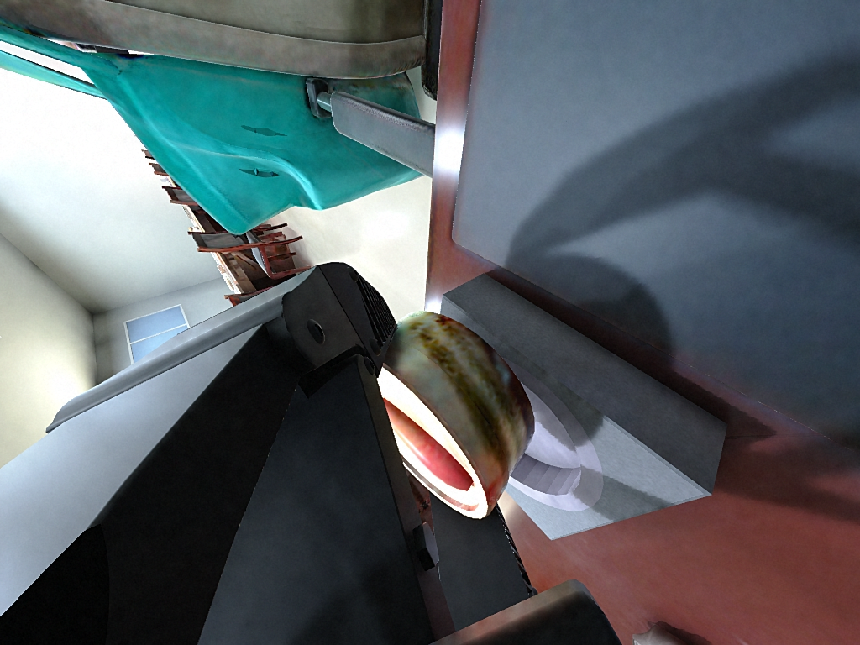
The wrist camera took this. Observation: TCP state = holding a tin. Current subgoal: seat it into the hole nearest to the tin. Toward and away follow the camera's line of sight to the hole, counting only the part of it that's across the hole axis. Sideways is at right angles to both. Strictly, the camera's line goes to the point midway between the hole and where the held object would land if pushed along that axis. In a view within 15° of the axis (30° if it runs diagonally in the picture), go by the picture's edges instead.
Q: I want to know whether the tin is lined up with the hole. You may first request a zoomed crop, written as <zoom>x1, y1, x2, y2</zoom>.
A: <zoom>250, 130, 720, 600</zoom>
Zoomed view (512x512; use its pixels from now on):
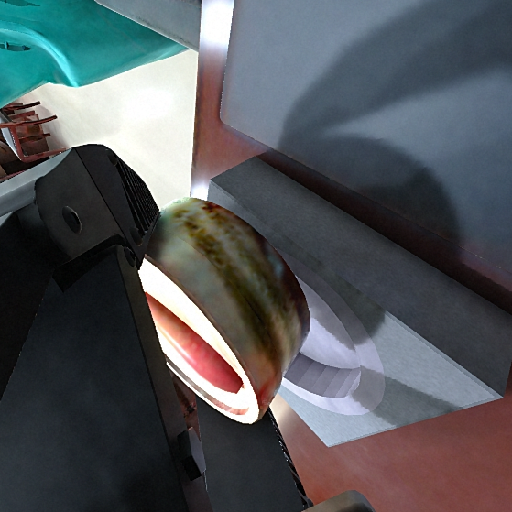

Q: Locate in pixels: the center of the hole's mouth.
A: [274, 323]

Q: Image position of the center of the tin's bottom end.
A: [222, 275]

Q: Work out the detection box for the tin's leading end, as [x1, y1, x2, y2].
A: [160, 195, 311, 348]

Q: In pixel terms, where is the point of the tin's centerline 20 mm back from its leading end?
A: [190, 308]

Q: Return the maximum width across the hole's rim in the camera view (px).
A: 186 px

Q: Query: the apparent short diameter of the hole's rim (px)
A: 85 px

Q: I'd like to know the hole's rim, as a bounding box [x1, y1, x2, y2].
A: [216, 253, 360, 397]

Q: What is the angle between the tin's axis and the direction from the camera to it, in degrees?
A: 61.3°

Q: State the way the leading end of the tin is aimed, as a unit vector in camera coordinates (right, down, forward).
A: [0.67, -0.50, 0.55]

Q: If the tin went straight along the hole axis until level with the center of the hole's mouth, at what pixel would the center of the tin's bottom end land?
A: [247, 256]

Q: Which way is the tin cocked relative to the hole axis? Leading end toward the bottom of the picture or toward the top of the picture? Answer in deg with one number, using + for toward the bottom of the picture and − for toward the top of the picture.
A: -5.6

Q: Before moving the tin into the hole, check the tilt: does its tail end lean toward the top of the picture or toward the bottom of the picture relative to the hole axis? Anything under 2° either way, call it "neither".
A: Down
